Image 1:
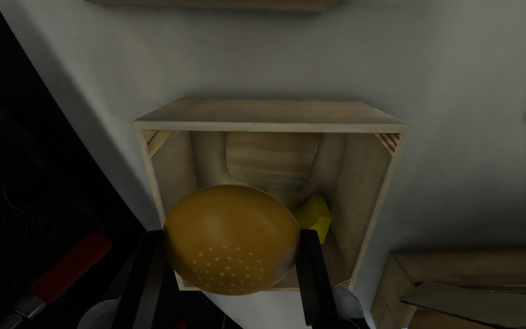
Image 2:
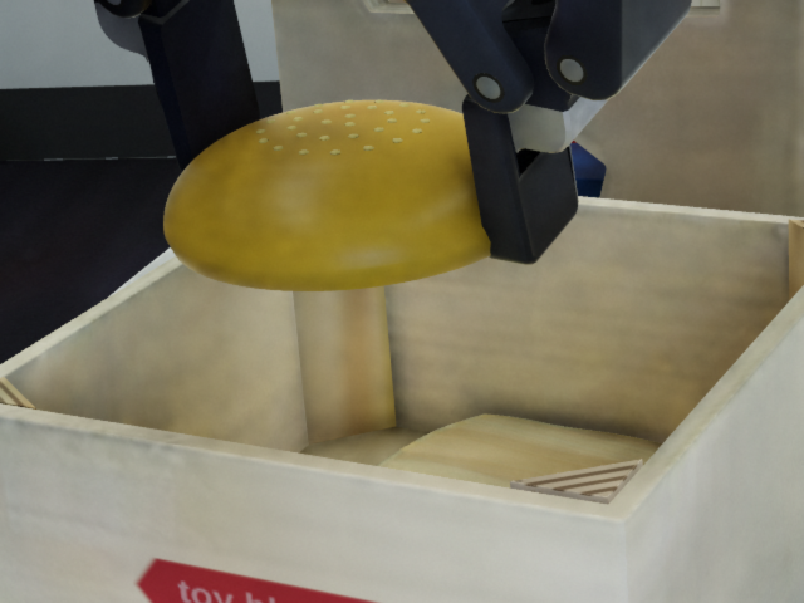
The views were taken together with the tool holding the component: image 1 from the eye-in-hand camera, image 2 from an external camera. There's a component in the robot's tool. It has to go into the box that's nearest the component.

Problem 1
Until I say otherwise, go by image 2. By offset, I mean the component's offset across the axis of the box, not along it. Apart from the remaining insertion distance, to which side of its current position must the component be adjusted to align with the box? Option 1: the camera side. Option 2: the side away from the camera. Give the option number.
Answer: 1
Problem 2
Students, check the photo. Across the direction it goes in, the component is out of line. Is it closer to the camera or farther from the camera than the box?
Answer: Farther
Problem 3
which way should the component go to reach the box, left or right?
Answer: right
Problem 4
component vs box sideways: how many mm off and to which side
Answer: 14 mm, left
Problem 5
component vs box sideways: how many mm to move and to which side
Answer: 14 mm, right
